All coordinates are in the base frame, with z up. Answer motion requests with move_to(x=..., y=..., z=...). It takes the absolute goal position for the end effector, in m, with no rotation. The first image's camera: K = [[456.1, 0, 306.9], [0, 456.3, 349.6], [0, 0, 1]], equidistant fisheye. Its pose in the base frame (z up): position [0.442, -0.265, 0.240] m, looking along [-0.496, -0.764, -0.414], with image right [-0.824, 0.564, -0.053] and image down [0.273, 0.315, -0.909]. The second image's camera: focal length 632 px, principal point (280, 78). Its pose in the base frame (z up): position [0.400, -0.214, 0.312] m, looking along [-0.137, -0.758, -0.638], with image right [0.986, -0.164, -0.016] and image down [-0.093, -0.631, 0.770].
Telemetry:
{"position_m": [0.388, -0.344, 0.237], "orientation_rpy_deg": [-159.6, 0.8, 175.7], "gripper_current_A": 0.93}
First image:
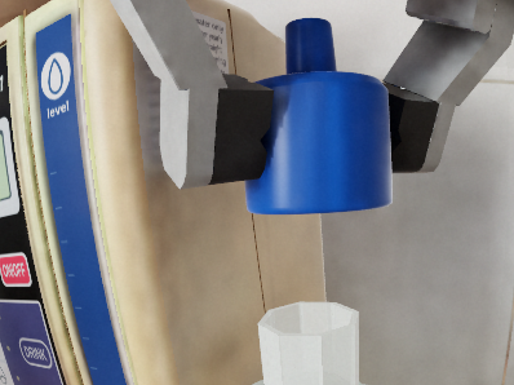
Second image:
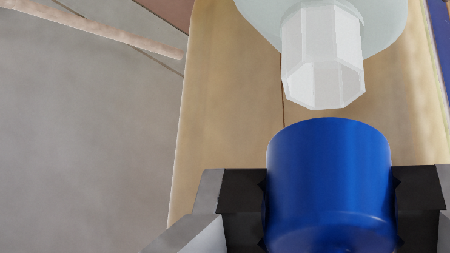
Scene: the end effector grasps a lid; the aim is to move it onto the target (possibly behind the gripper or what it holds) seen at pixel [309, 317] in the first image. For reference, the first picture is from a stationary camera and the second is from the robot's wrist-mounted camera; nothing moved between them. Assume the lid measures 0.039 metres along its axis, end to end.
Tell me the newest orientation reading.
[-159.6, 0.8, 175.7]
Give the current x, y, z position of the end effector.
[0.388, -0.344, 0.237]
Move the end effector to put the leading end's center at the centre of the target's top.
move_to(x=0.387, y=-0.352, z=0.211)
